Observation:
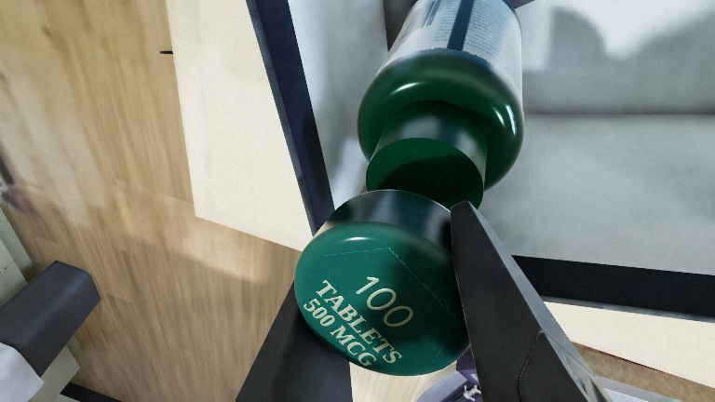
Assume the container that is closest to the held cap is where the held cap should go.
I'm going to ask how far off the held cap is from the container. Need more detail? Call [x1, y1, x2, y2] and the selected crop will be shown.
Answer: [300, 0, 650, 350]
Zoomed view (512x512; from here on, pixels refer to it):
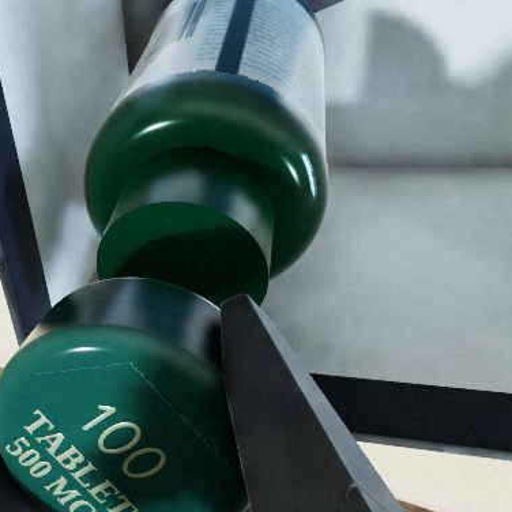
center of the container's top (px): (179, 275)
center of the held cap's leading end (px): (143, 383)
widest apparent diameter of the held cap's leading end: 242 px
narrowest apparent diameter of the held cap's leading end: 192 px
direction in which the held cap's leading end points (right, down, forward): [0.31, -0.44, 0.84]
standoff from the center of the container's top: 20.2 mm
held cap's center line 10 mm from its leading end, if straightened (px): (130, 431)
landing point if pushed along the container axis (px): (164, 304)

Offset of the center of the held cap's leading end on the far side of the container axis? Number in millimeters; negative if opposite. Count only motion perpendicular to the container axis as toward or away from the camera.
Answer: 7.7

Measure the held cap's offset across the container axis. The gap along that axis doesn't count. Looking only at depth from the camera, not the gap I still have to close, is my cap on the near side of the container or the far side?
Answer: It's on the far side.

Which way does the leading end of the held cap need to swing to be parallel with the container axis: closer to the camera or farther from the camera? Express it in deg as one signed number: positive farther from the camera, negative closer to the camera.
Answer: -12

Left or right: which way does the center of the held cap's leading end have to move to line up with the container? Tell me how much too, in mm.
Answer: 1.2 mm right

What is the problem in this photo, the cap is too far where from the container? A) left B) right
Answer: A

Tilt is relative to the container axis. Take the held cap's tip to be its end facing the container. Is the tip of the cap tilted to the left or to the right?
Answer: The tip is tilted to the right.

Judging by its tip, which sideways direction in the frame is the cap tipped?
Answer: Right
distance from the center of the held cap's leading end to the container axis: 7.8 mm
